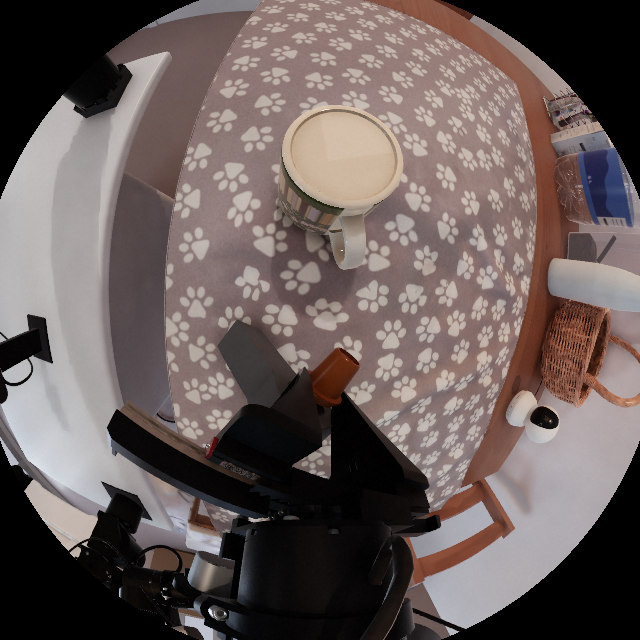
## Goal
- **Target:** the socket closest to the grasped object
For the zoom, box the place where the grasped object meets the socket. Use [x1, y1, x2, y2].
[250, 350, 350, 450]
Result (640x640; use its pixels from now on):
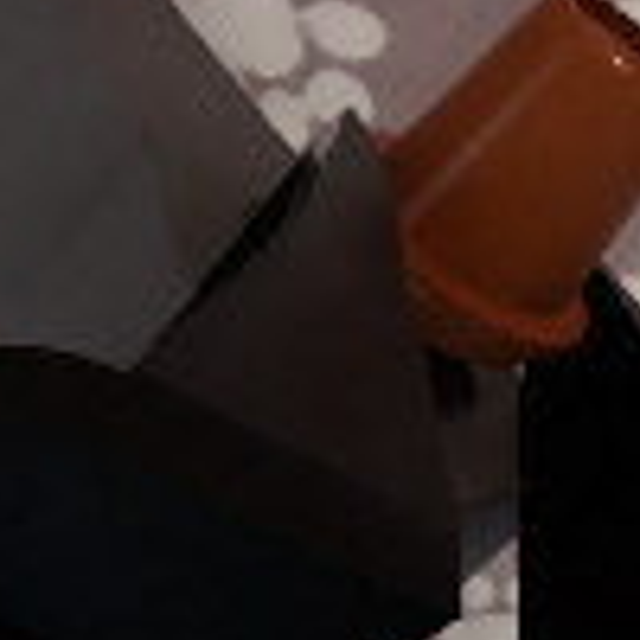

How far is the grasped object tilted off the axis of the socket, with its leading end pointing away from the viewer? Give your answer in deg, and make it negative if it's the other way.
6

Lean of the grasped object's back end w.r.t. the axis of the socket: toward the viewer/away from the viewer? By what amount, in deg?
6 degrees toward

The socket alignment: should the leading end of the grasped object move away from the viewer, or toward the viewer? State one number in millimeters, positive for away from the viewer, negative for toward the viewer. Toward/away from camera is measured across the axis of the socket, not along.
3.6

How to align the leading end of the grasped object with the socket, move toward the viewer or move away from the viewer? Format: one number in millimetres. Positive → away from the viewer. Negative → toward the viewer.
3.6
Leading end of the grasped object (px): (429, 278)
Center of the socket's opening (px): (362, 306)
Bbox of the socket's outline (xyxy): [240, 199, 478, 419]
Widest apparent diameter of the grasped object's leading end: 261 px
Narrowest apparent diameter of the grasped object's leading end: 103 px
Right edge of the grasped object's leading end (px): (528, 363)
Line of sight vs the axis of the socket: 70 degrees
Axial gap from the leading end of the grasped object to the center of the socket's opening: 8.5 mm
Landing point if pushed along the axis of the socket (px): (375, 335)
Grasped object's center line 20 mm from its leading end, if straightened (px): (561, 136)
